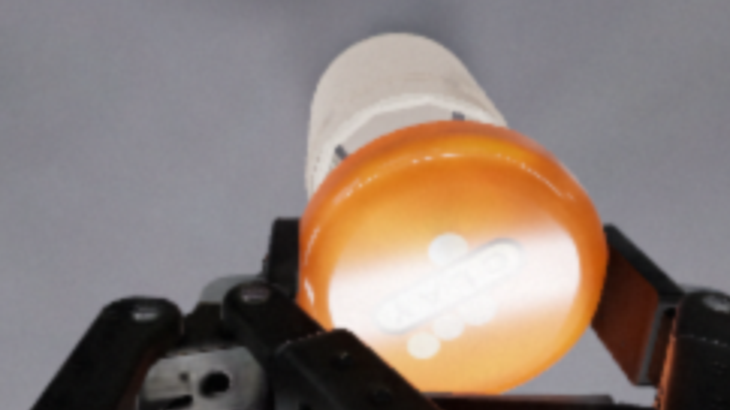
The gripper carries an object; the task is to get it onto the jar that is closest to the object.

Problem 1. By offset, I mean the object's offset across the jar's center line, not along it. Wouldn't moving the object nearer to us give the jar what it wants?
No

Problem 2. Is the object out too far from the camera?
No

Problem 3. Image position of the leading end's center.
(441, 258)

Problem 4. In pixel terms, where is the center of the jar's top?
(417, 198)

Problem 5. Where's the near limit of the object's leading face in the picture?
(402, 126)

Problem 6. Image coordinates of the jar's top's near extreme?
(389, 102)

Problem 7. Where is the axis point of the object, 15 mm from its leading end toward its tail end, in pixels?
(451, 292)

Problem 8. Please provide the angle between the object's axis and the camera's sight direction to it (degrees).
32 deg

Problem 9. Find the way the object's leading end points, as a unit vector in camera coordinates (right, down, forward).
[0.00, -0.45, 0.89]

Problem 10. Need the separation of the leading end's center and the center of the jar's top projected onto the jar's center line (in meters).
0.0466 m

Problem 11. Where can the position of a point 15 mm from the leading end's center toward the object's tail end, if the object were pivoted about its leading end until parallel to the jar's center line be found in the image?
(451, 291)

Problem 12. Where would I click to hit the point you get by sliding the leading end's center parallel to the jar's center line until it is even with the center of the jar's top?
(418, 183)

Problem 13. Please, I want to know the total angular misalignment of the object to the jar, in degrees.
1 deg
